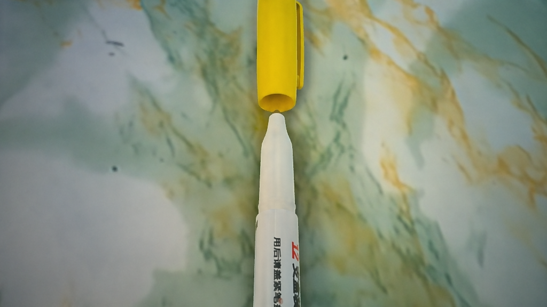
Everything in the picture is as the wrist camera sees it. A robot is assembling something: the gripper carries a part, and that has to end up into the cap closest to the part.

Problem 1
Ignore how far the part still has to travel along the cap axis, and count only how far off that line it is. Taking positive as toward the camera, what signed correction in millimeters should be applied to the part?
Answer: -1.6 mm

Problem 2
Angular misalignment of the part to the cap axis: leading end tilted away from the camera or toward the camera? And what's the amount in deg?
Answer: 7° away

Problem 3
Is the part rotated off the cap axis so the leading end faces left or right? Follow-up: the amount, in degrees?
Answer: 0°
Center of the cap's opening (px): (277, 103)
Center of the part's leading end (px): (276, 110)
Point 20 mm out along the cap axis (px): (277, 167)
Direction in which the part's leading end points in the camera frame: [0.00, -0.83, 0.55]
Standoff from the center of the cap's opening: 3.3 mm
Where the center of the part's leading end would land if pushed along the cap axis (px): (276, 100)
